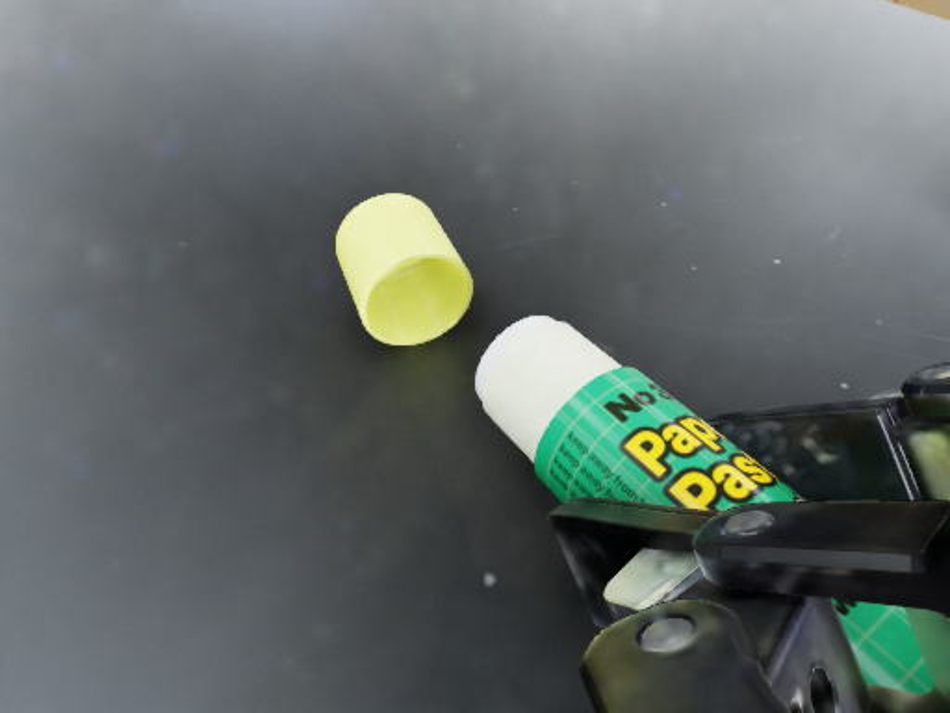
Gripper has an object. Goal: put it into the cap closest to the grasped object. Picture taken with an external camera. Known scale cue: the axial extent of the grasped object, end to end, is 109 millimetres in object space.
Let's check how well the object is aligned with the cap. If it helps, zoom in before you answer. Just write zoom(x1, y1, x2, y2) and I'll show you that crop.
zoom(240, 110, 810, 680)
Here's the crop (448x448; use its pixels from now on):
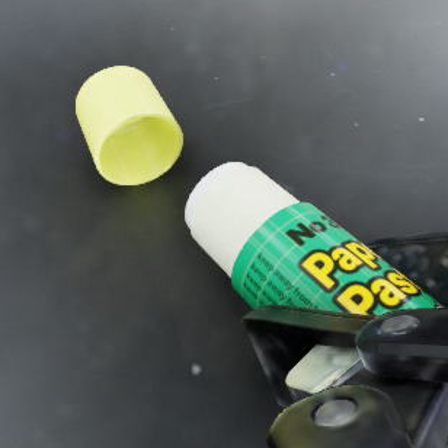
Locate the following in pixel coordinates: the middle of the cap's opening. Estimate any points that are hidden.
(140, 151)
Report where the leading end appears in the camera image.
(218, 197)
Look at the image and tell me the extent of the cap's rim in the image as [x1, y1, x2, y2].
[100, 116, 179, 182]
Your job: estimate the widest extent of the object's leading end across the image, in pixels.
85 px
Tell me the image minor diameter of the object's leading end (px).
49 px
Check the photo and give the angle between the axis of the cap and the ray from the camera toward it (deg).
44 degrees
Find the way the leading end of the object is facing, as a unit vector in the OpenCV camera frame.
[-0.56, -0.55, 0.62]
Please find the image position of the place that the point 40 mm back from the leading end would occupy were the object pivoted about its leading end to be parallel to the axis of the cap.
(287, 312)
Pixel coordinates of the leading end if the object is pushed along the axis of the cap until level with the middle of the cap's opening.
(179, 133)
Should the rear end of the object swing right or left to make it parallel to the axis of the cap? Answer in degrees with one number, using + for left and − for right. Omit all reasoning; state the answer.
14
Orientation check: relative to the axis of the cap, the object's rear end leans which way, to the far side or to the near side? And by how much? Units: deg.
0 degrees
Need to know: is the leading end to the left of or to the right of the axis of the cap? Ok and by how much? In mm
right, 14.4 mm
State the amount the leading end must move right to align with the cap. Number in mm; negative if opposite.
-14.4
